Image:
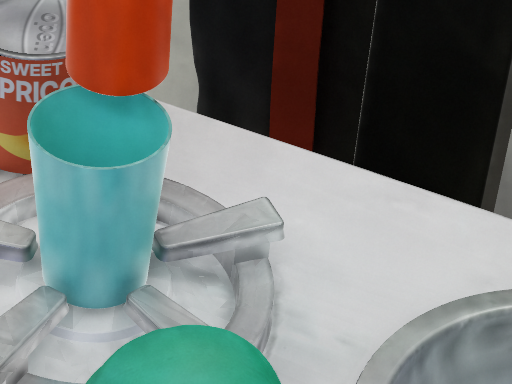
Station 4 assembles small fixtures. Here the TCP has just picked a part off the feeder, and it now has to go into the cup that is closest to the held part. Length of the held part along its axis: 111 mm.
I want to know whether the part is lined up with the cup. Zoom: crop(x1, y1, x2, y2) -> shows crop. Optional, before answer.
crop(0, 0, 310, 310)
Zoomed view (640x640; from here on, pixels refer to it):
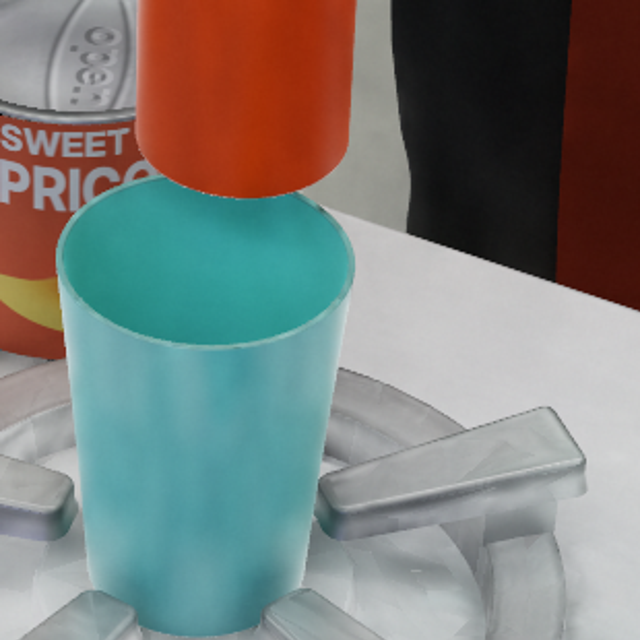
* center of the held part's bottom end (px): (242, 138)
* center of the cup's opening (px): (206, 256)
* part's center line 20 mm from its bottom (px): (246, 35)
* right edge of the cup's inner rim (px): (348, 262)
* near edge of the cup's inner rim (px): (202, 344)
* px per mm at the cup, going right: 6.2
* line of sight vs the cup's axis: 53°
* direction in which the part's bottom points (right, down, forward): [-0.08, 0.77, 0.64]
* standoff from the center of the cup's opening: 14.7 mm
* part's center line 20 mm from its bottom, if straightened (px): (246, 34)

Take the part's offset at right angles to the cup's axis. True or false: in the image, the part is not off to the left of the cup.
True

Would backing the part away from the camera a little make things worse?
Yes

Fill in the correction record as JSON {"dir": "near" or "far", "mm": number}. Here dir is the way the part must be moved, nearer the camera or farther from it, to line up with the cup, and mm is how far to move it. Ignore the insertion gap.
{"dir": "near", "mm": 12.9}
